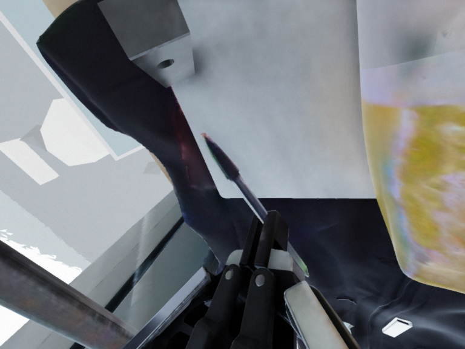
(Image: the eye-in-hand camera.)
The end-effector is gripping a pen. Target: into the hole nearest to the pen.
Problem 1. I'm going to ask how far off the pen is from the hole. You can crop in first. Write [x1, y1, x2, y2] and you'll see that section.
[110, 40, 270, 200]
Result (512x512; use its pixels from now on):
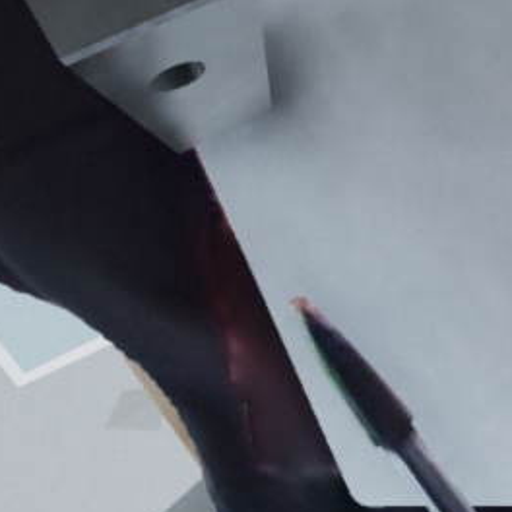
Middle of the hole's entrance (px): (178, 77)
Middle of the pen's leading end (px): (294, 298)
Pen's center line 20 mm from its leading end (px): (364, 391)
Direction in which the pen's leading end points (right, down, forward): [-0.57, -0.75, -0.34]
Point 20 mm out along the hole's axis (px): (251, 224)
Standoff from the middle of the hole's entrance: 32.5 mm
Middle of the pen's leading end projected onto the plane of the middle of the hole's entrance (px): (187, 78)
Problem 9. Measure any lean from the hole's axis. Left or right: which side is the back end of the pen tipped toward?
Right
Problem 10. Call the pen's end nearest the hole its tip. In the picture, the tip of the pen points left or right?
left
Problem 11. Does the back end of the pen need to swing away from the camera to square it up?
Yes
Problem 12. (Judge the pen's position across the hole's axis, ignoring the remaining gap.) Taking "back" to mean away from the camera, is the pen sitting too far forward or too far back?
too far back
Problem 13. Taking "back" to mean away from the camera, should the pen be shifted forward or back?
forward
